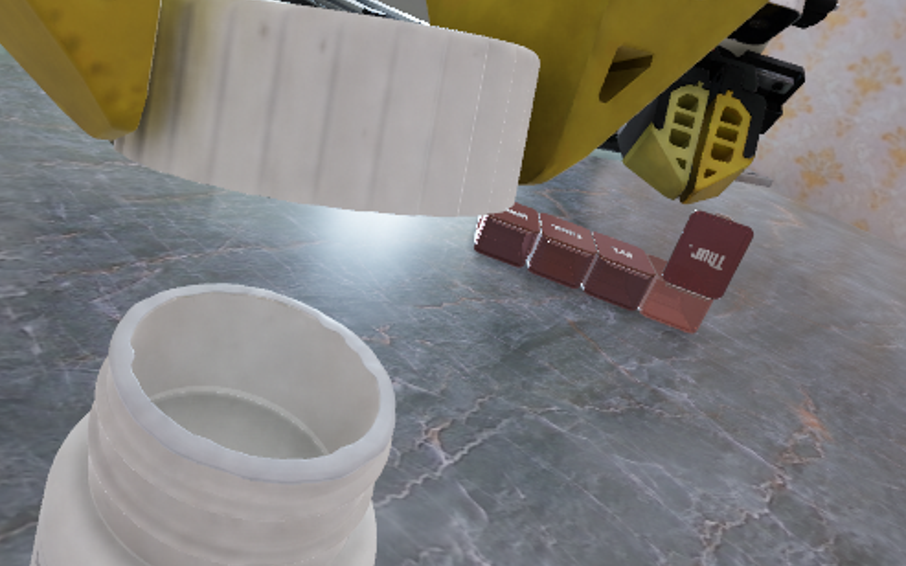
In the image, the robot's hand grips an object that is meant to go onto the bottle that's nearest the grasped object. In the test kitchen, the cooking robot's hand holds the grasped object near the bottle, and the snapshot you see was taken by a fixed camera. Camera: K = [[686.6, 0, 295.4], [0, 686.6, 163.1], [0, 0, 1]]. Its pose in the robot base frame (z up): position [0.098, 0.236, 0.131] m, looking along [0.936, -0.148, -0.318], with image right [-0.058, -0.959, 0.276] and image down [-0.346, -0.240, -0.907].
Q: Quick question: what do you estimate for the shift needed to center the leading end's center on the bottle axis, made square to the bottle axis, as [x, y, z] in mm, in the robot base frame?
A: [2.3, -1.4, 0.0]
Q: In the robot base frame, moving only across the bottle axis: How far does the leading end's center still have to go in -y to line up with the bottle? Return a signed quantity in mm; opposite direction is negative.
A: 1.4
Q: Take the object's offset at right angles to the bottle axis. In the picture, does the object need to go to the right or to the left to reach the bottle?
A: It needs to go to the right.
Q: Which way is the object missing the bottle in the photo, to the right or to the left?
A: It's missing it to the left.
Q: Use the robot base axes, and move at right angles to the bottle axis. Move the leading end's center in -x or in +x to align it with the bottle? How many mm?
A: +x, 2.3 mm
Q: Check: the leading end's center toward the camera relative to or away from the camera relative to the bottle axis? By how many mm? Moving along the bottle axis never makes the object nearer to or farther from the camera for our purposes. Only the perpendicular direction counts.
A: Toward, 2.5 mm
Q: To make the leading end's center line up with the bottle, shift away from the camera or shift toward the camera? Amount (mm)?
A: Away, 2.5 mm
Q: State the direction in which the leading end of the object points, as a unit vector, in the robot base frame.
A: [-0.19, -0.12, -0.98]
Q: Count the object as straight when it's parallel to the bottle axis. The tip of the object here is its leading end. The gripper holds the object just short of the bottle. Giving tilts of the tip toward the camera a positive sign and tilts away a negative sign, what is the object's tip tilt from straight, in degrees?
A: +10°
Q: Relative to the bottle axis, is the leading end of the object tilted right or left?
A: Right
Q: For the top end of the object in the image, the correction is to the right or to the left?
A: right
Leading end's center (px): (311, 164)
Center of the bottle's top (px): (258, 360)
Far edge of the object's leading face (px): (323, 143)
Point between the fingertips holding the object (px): (335, 163)
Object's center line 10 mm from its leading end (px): (326, 70)
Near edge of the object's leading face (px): (290, 202)
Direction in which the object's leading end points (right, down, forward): [-0.15, 0.98, 0.15]
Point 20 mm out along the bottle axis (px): (303, 216)
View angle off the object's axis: 81°
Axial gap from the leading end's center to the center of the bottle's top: 27.1 mm
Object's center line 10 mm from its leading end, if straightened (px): (339, 75)
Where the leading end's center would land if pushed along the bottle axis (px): (247, 370)
